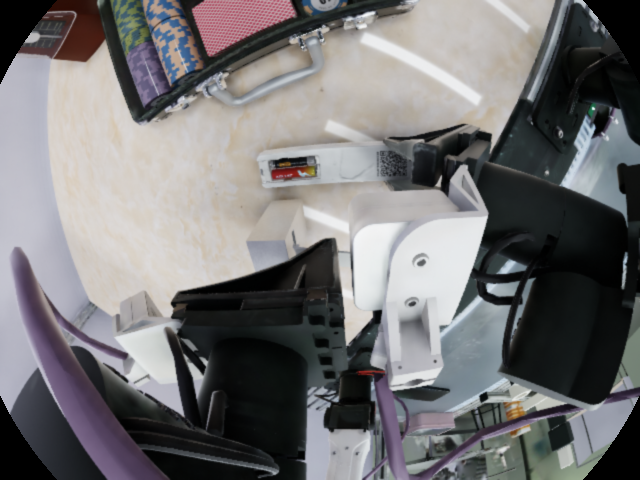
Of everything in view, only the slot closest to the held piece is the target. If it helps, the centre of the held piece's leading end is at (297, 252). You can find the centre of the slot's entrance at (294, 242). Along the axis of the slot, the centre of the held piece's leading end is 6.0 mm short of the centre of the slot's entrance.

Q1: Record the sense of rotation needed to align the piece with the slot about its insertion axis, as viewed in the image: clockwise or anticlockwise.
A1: clockwise

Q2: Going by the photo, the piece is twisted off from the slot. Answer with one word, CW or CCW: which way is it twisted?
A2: CCW

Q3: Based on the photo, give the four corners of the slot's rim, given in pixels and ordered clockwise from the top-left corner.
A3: (293, 228), (297, 252), (296, 257), (291, 232)

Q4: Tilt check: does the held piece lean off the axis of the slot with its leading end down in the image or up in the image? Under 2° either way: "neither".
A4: Up

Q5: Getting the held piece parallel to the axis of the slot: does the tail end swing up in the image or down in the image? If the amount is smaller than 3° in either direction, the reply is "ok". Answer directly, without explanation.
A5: Up

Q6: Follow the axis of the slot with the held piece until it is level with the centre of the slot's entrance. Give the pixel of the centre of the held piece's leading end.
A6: (290, 253)

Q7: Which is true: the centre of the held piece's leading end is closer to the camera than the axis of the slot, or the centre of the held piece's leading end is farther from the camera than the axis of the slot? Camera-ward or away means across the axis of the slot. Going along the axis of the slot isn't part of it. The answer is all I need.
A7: Closer

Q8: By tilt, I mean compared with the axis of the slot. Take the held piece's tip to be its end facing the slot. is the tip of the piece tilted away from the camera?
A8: yes

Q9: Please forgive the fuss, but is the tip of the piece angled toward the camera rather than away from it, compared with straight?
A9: No

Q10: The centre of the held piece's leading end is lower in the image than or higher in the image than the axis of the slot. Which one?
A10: Lower

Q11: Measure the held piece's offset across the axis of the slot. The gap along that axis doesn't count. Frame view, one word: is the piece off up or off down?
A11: down

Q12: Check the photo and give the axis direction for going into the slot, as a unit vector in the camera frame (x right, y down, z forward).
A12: [-0.99, 0.03, 0.15]
